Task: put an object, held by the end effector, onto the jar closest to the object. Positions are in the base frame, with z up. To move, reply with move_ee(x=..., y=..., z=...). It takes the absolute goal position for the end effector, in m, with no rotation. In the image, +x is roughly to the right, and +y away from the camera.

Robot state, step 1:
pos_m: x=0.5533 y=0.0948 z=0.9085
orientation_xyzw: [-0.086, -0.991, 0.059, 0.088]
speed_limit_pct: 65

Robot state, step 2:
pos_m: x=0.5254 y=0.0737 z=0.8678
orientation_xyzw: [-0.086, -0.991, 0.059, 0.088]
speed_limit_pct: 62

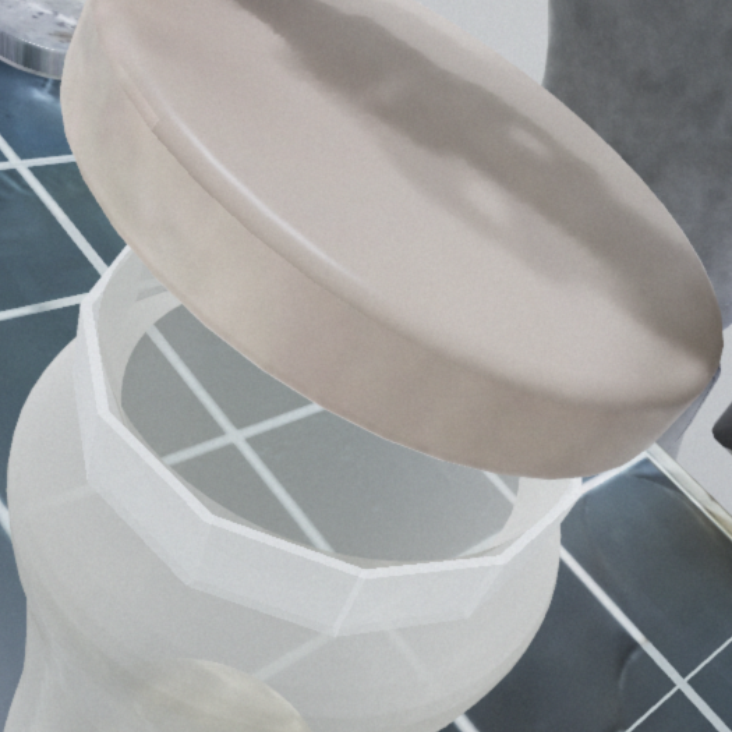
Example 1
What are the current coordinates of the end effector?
x=0.5254 y=0.0737 z=0.8678
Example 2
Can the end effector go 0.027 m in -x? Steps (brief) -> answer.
Now at x=0.5254 y=0.0737 z=0.8678
Move by x=-0.0270 y=0.0000 z=0.0000
x: 0.5254 - 0.0270 = 0.4984
y: 0.0737 + 0.0000 = 0.0737
z: 0.8678 + 0.0000 = 0.8678
Answer: move_ee(x=0.4984, y=0.0737, z=0.8678)
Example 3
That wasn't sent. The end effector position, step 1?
x=0.5533 y=0.0948 z=0.9085
